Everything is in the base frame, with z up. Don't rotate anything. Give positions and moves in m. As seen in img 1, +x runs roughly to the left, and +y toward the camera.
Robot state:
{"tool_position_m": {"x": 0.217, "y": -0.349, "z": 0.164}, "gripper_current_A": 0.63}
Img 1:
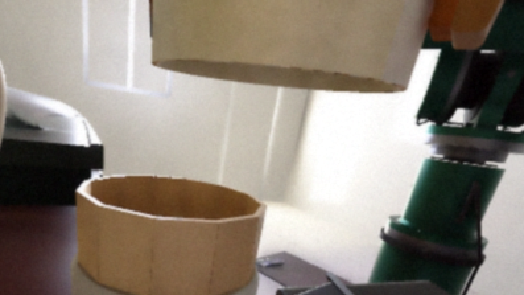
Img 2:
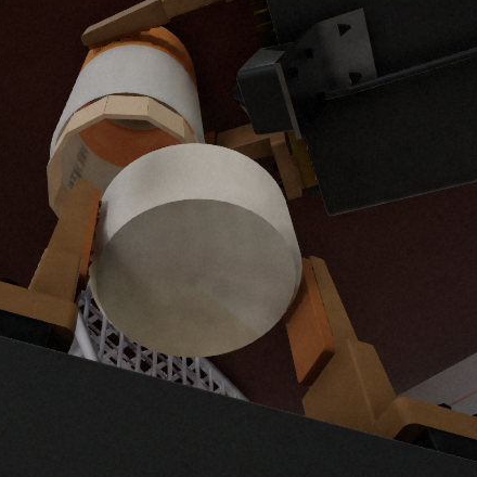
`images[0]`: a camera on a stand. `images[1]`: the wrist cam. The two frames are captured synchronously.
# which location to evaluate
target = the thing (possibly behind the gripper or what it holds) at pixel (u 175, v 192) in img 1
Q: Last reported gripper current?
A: 0.63 A

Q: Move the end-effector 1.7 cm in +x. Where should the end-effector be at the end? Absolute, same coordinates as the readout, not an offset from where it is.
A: {"x": 0.234, "y": -0.349, "z": 0.164}
